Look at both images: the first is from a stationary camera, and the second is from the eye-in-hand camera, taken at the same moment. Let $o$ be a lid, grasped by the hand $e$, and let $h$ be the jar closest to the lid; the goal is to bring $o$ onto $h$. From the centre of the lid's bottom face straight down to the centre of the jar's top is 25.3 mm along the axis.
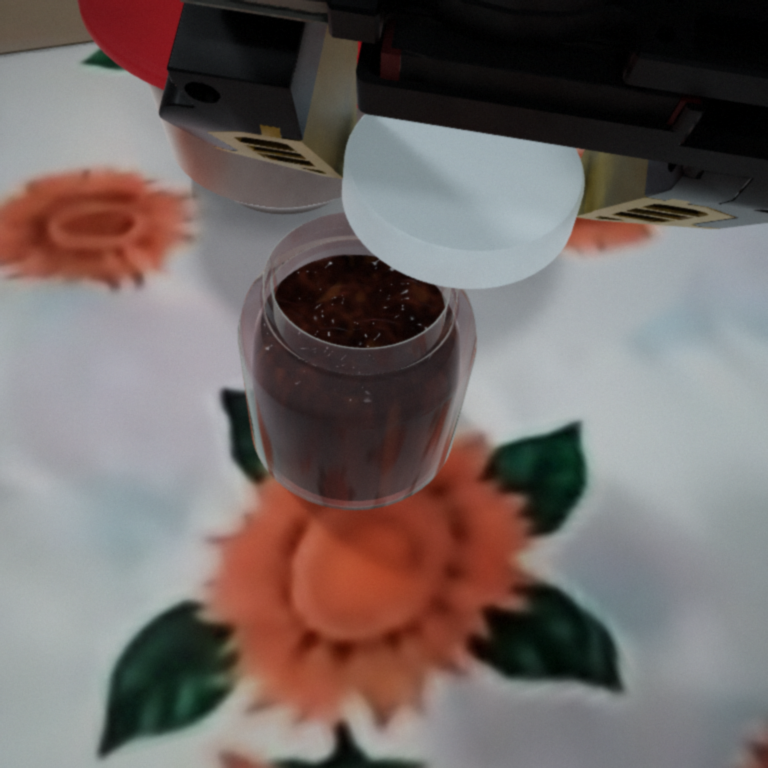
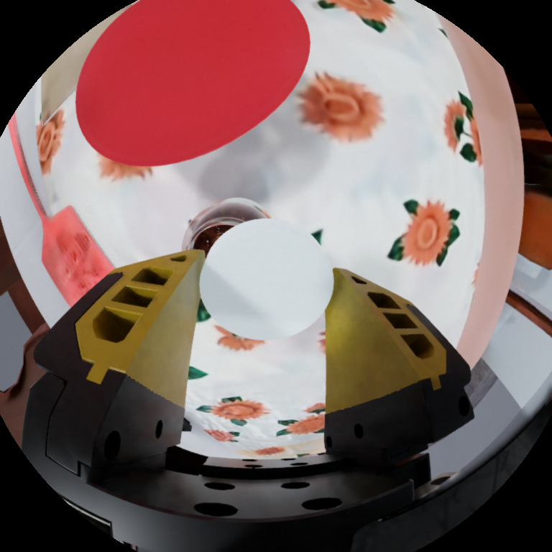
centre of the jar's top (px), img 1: (361, 276)
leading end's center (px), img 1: (458, 195)
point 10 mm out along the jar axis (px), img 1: (363, 248)
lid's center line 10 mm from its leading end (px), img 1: (465, 165)
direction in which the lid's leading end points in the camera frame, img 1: [-0.07, 0.52, 0.85]
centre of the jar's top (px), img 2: (225, 265)
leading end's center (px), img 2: (266, 280)
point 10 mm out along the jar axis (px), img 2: (222, 273)
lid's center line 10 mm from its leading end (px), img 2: (267, 293)
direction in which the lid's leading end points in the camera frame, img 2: [-0.08, -0.52, 0.85]
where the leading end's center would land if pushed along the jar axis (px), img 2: (265, 259)
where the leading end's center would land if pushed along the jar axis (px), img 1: (446, 269)

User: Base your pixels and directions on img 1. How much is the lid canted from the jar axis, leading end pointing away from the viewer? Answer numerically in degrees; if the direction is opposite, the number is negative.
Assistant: 5.2

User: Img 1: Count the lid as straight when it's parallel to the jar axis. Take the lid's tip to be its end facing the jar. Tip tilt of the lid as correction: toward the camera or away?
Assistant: As correction, the tip should be tilted 5.2° toward the camera.

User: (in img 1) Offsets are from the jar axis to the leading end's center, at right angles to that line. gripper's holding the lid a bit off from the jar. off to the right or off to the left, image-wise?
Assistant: to the right

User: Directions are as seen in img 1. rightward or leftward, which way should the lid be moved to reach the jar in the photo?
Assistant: leftward

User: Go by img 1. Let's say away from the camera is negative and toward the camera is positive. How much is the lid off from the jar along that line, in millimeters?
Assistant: -5.8 mm

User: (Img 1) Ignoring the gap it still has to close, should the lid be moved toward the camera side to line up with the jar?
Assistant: Yes

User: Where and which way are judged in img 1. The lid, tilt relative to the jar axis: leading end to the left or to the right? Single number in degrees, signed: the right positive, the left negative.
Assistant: -1.1

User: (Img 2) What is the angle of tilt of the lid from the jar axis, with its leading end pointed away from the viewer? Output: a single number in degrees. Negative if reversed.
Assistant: -5.1
